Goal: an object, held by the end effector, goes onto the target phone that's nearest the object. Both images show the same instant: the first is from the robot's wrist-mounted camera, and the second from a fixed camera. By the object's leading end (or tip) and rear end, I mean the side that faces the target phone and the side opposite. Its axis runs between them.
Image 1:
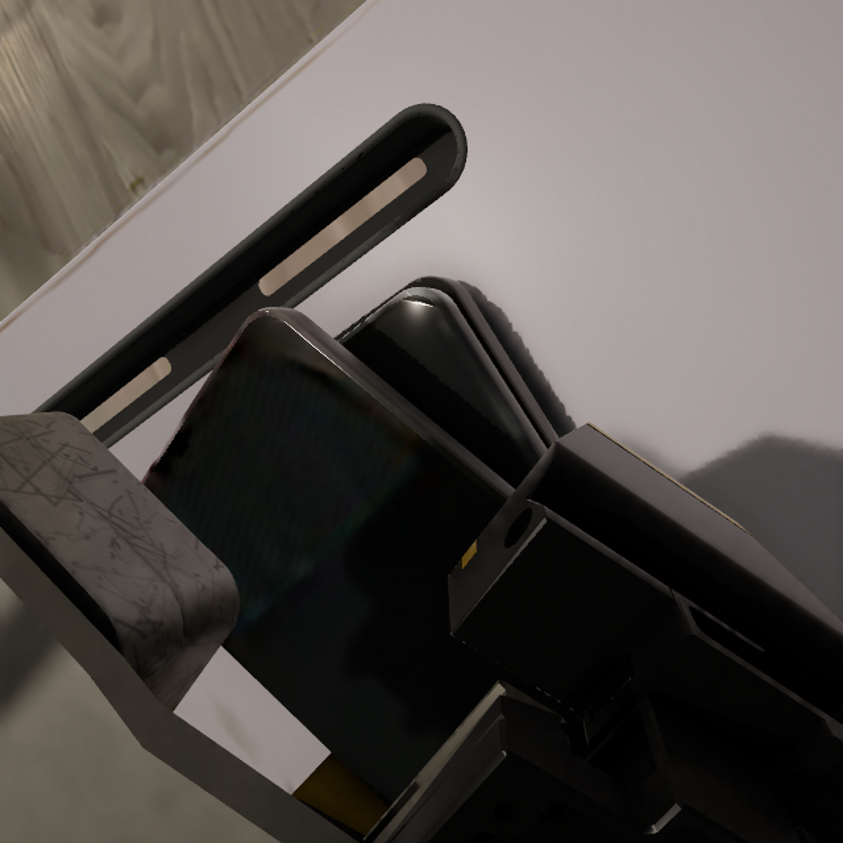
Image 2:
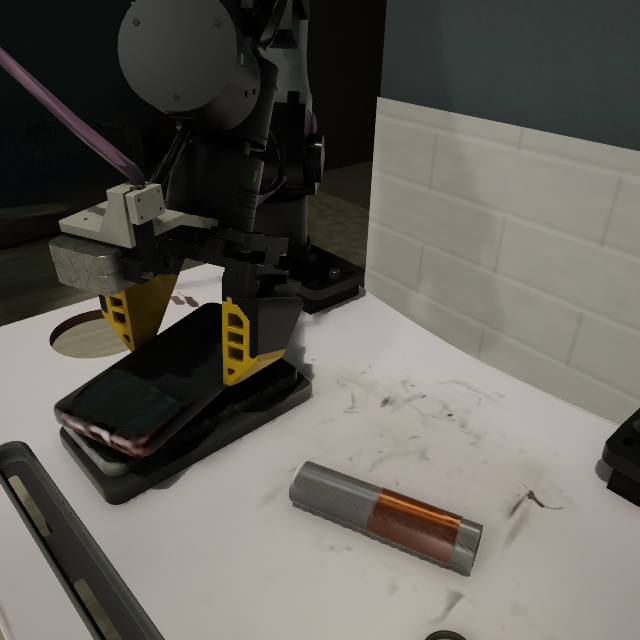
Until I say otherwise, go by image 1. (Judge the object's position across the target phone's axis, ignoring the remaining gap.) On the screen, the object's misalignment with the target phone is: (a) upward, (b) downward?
(a) upward

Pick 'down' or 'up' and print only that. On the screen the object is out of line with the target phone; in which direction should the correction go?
down

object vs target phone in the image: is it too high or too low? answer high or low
high

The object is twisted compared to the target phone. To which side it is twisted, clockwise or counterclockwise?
Counterclockwise

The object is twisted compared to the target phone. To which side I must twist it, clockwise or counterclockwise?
Clockwise
